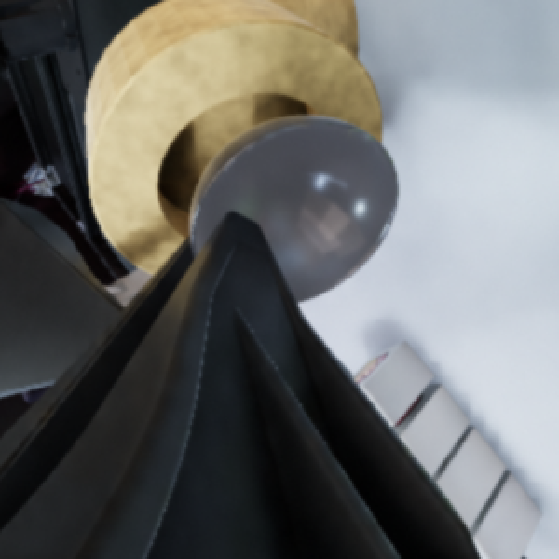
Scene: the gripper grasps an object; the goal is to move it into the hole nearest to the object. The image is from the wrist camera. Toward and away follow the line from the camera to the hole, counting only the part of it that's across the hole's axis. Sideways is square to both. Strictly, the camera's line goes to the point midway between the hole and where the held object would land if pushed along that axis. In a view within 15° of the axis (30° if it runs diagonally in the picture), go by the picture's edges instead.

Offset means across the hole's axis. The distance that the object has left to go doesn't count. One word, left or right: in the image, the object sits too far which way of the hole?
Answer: right
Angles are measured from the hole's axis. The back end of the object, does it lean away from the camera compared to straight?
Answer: No
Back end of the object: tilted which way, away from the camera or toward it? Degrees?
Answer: Toward the camera, 5°
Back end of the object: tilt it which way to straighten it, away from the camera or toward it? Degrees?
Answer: Away from the camera, 5°
